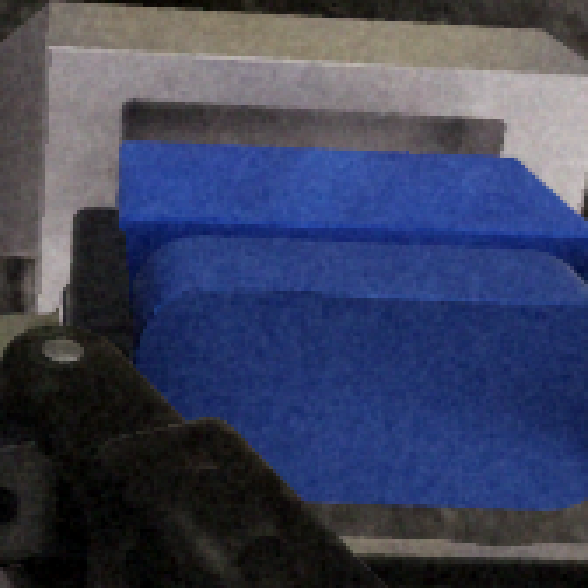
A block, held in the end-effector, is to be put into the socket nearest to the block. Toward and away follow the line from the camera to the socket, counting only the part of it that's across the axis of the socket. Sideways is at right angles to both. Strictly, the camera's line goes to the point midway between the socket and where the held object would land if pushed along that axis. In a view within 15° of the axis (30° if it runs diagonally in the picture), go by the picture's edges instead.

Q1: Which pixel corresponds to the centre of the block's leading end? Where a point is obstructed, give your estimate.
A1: [311, 242]

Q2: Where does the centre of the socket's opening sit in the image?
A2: [305, 201]

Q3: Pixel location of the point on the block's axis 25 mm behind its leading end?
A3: [338, 302]

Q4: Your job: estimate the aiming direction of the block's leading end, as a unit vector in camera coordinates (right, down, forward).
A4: [-0.01, -0.28, 0.96]

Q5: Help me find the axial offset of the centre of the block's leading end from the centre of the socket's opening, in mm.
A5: 17

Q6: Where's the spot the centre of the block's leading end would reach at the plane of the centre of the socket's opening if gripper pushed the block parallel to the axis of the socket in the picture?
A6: [295, 203]

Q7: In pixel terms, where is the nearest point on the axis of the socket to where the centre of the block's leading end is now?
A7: [322, 240]

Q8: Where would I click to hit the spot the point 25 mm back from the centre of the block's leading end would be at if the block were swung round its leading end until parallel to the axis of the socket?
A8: [342, 314]

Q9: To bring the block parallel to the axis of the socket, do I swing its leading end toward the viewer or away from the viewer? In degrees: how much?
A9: 4.6 degrees toward

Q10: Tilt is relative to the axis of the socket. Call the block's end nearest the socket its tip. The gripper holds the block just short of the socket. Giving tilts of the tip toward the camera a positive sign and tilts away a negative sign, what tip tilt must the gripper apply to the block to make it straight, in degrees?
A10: +4.6°
